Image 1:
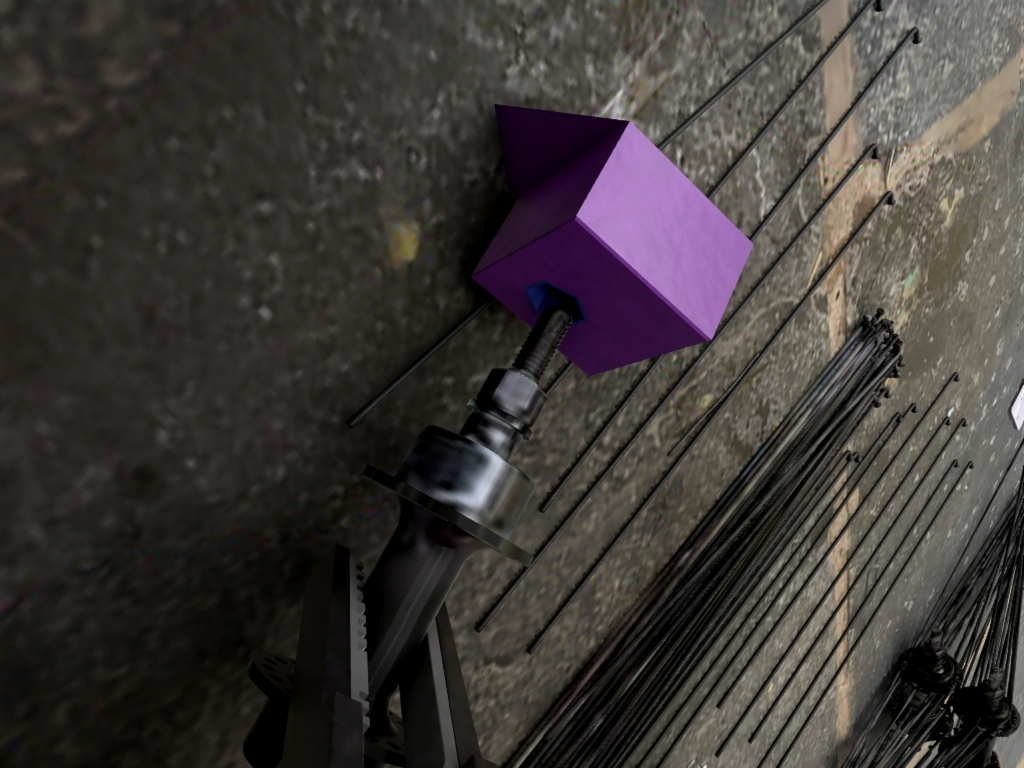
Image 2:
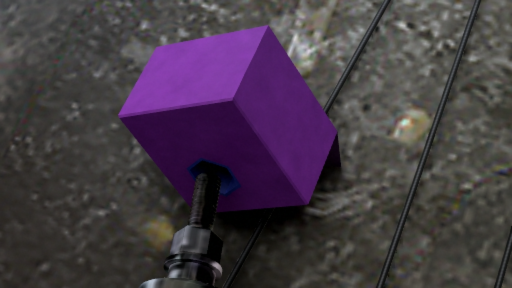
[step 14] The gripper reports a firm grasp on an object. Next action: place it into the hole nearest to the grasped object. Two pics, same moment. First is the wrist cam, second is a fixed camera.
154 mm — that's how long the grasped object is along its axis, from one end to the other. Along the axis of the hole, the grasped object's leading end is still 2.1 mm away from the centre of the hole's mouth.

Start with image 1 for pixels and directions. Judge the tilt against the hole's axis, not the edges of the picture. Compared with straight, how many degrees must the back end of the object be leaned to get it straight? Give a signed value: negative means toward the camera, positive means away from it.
-15°
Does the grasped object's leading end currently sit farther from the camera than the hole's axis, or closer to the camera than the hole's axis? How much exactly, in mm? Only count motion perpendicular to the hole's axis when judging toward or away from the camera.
1.9 mm closer
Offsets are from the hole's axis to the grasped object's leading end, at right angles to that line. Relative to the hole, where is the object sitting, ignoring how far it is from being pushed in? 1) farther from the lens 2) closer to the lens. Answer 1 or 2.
2
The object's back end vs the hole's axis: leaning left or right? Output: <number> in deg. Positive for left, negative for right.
0
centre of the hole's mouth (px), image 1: (555, 304)
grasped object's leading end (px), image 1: (559, 311)
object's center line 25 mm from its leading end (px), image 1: (508, 403)
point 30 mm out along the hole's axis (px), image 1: (499, 406)
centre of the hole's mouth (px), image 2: (213, 177)
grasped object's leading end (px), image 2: (209, 177)
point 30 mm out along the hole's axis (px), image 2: (175, 257)
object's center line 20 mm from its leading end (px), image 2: (198, 238)
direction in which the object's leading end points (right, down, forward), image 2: [0.14, -0.86, 0.50]
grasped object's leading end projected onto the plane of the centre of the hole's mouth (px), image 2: (211, 171)
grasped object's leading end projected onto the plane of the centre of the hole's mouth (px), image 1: (563, 304)
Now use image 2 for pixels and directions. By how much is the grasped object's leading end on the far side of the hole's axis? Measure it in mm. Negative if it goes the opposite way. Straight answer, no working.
-2.2
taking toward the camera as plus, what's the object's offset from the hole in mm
+2.2 mm
